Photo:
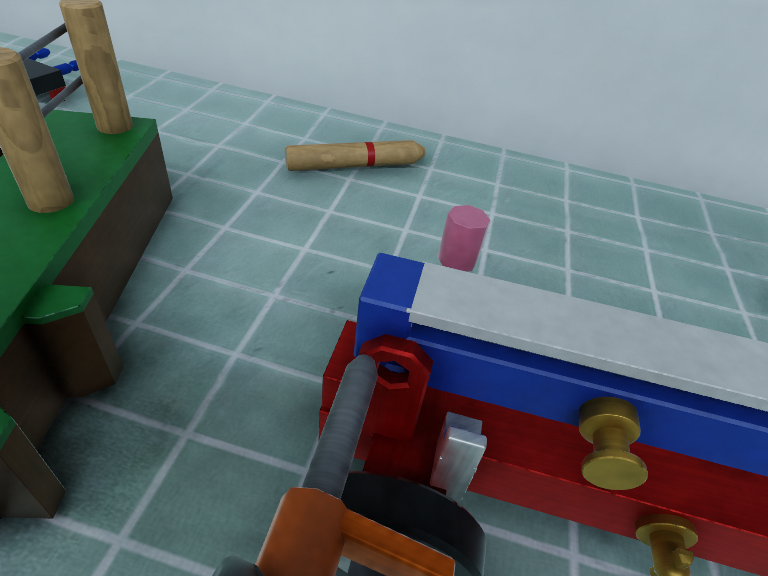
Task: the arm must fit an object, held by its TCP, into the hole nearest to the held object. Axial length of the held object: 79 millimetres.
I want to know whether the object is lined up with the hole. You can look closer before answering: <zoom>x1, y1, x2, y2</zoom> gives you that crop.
<zoom>280, 280, 460, 460</zoom>
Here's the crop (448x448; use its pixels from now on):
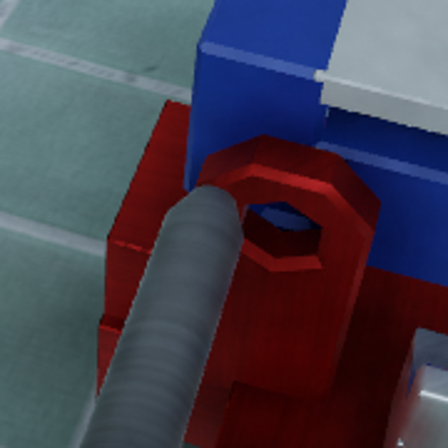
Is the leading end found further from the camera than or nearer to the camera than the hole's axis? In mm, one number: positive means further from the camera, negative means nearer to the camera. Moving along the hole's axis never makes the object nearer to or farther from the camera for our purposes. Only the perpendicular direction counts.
-6.0
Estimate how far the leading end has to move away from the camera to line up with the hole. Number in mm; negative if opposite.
6.0
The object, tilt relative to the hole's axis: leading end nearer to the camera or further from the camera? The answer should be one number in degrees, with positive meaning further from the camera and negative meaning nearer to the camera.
1
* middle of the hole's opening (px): (278, 237)
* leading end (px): (214, 199)
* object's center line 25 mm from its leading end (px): (139, 419)
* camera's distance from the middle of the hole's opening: 13.0 cm
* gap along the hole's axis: 2.6 mm
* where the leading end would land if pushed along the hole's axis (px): (221, 180)
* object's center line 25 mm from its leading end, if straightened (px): (135, 420)
